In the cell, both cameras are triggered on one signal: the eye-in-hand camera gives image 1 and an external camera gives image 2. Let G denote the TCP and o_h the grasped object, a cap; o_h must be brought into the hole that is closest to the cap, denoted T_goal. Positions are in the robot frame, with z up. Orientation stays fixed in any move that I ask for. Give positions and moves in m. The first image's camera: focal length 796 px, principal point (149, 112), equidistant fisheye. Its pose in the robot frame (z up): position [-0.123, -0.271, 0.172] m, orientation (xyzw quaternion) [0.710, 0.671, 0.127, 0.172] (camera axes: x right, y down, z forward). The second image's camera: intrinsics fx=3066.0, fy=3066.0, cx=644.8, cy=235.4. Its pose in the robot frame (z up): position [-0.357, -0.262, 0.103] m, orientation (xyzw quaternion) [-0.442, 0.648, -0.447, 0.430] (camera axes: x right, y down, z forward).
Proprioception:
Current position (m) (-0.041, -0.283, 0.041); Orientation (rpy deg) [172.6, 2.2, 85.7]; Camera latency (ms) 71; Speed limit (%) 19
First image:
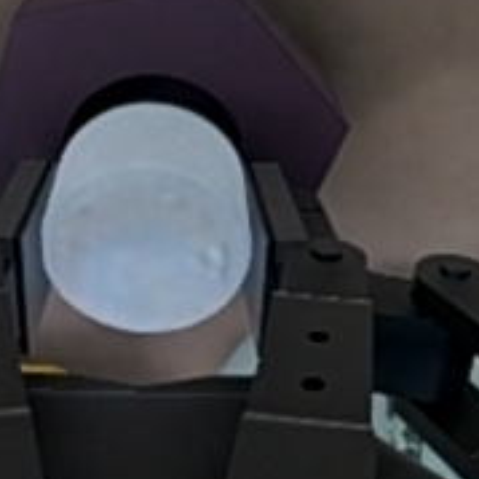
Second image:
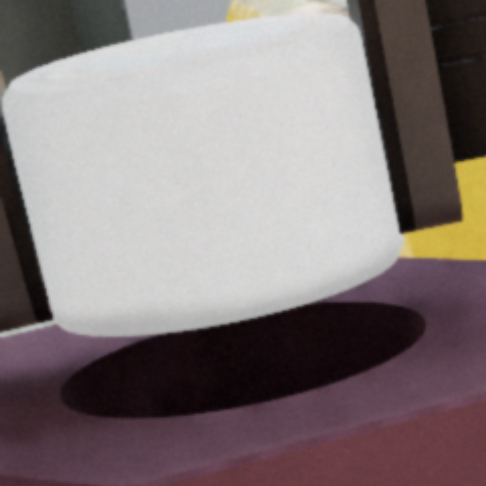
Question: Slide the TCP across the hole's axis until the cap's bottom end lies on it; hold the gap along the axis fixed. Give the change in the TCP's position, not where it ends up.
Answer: (-0.002, 0.000, 0.000)

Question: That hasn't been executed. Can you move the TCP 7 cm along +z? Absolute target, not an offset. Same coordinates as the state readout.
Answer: (-0.041, -0.283, 0.111)
